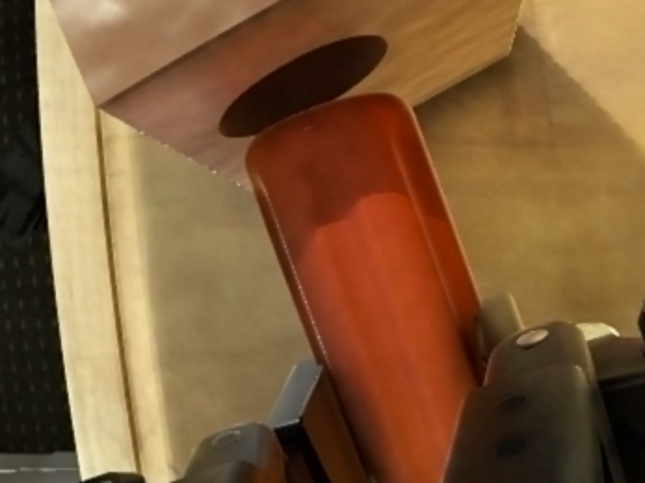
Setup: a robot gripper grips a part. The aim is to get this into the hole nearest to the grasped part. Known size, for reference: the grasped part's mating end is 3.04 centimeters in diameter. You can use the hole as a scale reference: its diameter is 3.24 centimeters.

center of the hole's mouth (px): x=304, y=88
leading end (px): x=319, y=116
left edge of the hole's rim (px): x=221, y=134
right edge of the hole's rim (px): x=388, y=43
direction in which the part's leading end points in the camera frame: [-0.33, -0.94, 0.08]
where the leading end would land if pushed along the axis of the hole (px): x=307, y=93
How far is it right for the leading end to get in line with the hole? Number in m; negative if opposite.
0.000
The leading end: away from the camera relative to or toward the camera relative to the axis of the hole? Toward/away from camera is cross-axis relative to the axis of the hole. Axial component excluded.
away
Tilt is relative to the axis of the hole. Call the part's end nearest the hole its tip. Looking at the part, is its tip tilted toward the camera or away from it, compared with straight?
toward
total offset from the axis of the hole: 0.003 m
